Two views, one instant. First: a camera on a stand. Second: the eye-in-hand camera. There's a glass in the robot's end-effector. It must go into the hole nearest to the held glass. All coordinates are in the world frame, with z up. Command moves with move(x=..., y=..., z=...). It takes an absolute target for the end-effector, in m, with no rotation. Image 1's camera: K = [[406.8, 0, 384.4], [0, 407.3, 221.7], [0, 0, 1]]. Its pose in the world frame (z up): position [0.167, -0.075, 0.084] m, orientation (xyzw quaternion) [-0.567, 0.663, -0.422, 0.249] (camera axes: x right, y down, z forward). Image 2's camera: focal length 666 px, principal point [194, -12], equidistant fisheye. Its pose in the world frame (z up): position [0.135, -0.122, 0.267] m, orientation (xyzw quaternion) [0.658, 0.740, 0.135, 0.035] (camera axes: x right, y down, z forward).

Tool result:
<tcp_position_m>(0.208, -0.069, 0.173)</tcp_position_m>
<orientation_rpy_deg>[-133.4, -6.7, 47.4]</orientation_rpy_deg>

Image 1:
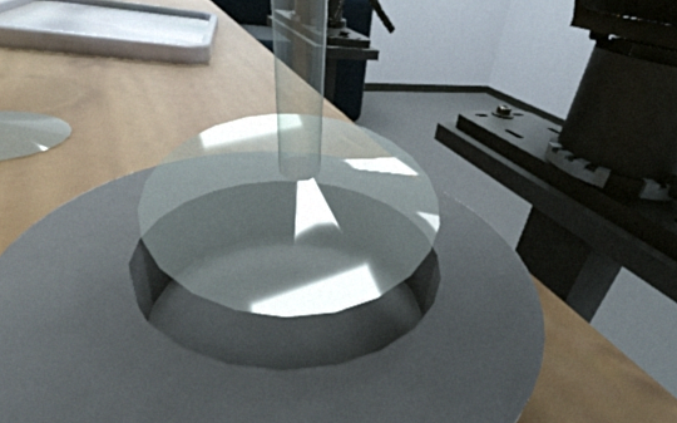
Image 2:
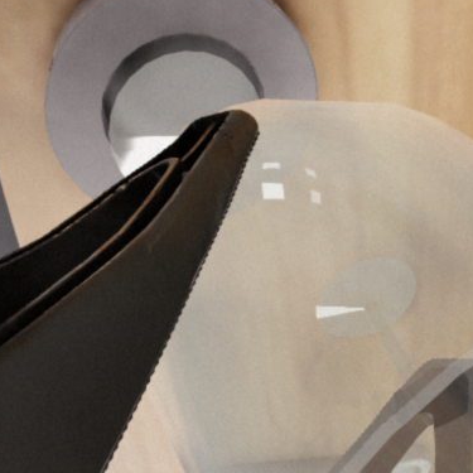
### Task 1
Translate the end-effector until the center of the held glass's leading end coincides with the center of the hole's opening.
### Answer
move(x=0.207, y=-0.069, z=0.159)
